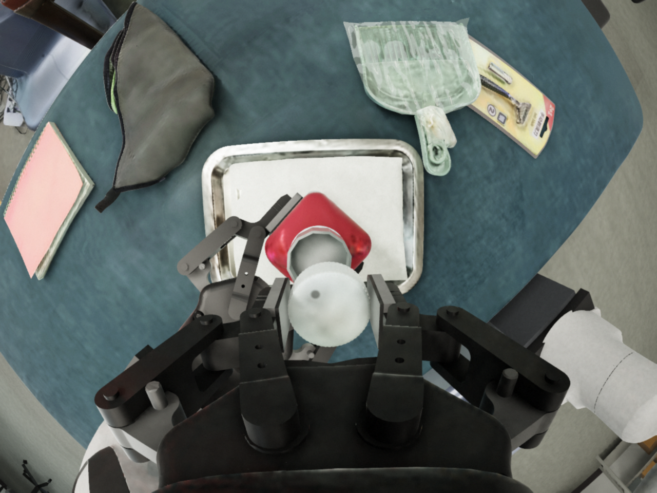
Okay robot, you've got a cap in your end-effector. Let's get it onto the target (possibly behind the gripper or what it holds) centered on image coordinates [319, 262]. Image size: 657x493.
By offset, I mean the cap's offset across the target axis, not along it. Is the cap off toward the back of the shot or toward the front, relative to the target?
Toward the back
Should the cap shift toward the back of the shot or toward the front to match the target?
Toward the front
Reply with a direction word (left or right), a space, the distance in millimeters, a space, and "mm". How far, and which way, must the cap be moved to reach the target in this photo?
left 3.7 mm
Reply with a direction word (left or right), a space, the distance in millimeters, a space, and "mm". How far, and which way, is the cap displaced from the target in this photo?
right 3.7 mm
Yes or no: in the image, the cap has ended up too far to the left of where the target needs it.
No
